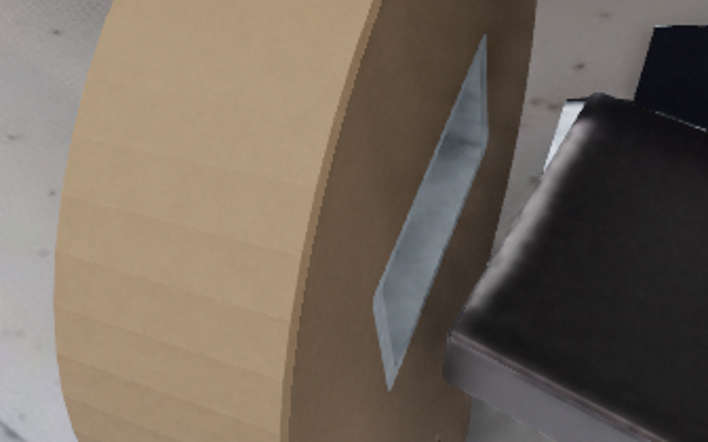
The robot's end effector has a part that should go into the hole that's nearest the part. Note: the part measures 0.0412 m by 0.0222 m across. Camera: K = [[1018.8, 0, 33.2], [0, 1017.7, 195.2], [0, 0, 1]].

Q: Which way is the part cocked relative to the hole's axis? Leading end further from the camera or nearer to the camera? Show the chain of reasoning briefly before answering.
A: If it were straight, the part would be seen about 82° from end-on
It's seen about 85° from end-on
Its back end leans 85 - 82 = 3° further from the camera, so its leading end points nearer to the camera
Final answer: nearer

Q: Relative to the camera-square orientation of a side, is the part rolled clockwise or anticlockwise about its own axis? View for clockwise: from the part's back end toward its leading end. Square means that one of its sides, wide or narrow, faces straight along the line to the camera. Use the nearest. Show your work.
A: Across its leading end, its midline runs from [441, 359] to [581, 123]
Square to the camera, that would run from [444, 365] to [585, 106]
So it's rolled about 22° clockwise
Final answer: clockwise

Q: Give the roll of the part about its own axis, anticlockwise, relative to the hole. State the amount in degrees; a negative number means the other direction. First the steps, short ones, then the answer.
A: Across its leading end, its midline runs from [441, 359] to [581, 123]
Matched to the hole, that would run from [442, 350] to [577, 135]
So it's rolled about 10° anticlockwise
Final answer: 10

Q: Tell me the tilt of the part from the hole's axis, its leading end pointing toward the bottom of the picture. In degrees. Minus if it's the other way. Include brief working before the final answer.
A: Leading end at [513, 238]
10 mm back along its center line: [585, 271]
If it were straight, that would be at [591, 255]
The difference has a component of 16.5 px toward the bottom of the picture
At about 7.32 px/mm, that's 16.5 / 7.32 = 2.3 mm
Its back end leans asin(2.3 / 10) = 13° that way, so its leading end points toward the top of the picture
Final answer: -13

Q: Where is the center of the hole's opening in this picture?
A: [437, 212]

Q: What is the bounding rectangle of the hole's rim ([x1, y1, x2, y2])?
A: [381, 53, 481, 370]

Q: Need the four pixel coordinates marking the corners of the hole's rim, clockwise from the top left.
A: [479, 53], [481, 151], [395, 370], [381, 287]

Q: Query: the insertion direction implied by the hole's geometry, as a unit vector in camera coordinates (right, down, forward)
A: [-0.81, -0.22, 0.55]

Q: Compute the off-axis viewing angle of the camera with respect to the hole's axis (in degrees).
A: 78°

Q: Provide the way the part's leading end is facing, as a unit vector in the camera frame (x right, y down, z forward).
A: [-0.76, -0.43, 0.48]

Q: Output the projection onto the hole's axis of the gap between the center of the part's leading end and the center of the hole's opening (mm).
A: 11.0 mm

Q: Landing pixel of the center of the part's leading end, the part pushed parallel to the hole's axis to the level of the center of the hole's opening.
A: [434, 220]

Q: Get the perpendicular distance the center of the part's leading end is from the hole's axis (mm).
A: 1.6 mm
